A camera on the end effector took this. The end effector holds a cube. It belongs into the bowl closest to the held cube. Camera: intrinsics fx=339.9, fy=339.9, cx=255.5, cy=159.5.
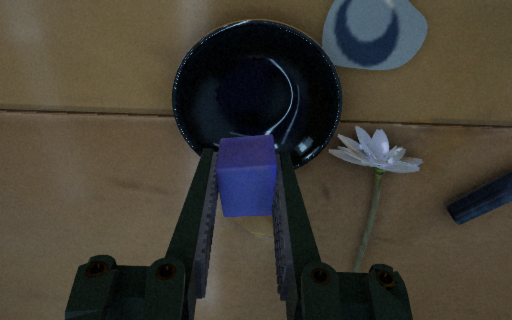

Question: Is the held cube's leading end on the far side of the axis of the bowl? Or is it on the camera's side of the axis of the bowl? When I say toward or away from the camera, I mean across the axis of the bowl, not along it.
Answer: Far side
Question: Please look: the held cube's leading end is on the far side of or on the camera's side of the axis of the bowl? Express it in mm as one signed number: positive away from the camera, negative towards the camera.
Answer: 15.4
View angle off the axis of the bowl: 24.5°
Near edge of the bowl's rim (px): (255, 25)
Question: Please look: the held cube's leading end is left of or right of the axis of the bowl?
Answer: Left
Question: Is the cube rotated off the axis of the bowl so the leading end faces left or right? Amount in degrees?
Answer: Right, 0.6°
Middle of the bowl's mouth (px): (257, 109)
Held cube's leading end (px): (248, 159)
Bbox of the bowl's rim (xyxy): [176, 27, 337, 174]
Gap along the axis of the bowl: 29.4 mm
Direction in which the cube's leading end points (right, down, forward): [-0.01, -0.54, 0.84]
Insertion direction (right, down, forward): [-0.02, -0.54, 0.84]
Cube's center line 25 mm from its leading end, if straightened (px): (248, 187)
